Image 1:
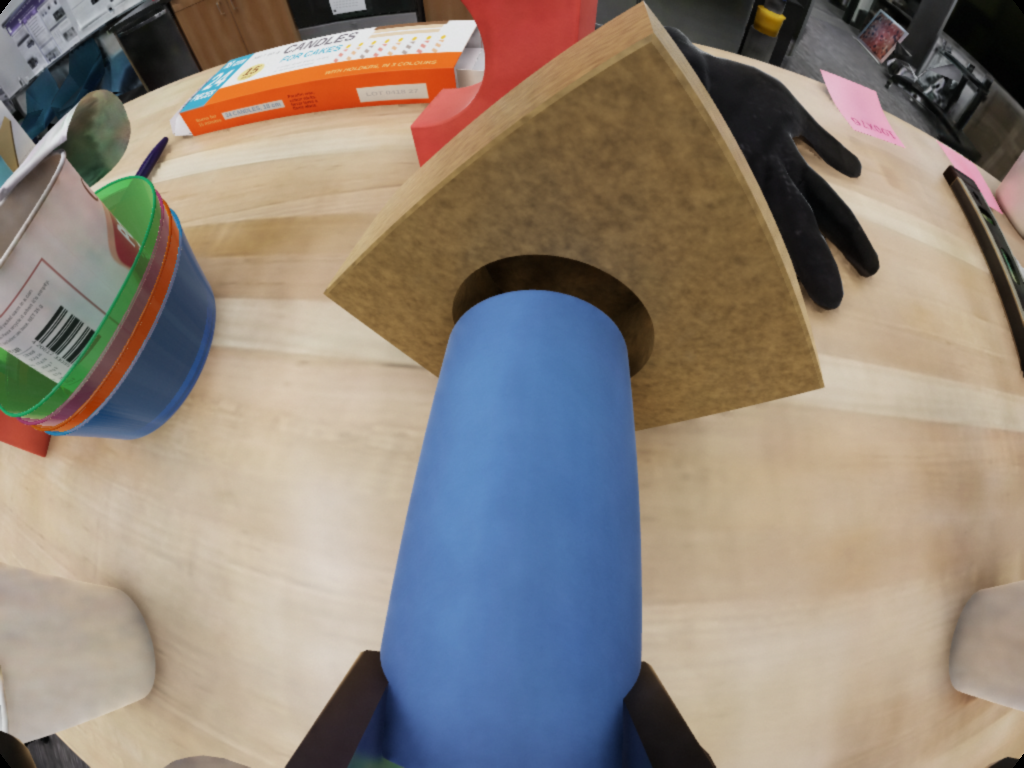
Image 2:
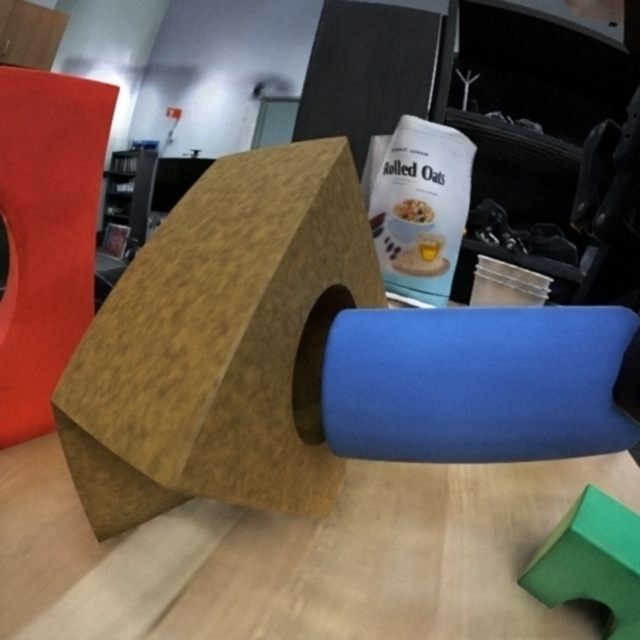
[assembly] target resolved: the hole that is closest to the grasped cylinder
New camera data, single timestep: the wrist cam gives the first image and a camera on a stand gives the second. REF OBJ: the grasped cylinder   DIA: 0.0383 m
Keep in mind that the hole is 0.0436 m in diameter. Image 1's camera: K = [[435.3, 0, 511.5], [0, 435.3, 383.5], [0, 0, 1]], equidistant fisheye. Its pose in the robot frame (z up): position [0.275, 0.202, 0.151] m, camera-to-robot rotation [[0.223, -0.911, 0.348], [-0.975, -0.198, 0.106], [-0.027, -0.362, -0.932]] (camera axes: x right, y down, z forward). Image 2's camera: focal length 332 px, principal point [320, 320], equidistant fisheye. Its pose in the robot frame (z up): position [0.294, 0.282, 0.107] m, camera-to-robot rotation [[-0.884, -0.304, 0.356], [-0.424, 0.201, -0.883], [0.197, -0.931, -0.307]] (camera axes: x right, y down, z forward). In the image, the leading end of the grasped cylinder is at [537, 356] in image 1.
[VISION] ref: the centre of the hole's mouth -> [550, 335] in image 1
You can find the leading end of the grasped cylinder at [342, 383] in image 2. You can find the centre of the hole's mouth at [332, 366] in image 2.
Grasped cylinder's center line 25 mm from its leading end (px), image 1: [529, 460]
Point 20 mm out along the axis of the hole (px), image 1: [532, 416]
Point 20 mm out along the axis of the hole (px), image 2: [406, 378]
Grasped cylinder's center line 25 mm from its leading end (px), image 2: [440, 385]
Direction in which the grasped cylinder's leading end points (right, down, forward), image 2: [-0.95, 0.01, 0.31]
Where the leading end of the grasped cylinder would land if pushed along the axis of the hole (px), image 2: [329, 381]
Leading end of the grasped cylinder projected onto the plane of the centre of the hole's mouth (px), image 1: [540, 343]
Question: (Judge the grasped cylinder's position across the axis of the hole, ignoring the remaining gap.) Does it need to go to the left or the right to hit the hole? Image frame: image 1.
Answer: right
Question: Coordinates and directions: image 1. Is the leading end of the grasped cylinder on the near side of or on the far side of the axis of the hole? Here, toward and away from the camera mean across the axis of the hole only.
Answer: Far side
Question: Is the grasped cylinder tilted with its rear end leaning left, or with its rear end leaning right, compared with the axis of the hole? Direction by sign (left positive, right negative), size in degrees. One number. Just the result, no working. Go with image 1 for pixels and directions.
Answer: -7
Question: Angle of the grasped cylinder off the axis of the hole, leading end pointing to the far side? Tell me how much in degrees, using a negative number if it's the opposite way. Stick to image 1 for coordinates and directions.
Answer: 6
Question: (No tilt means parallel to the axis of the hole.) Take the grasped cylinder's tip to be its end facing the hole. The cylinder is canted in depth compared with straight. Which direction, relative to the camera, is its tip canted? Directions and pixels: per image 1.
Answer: Away from the camera
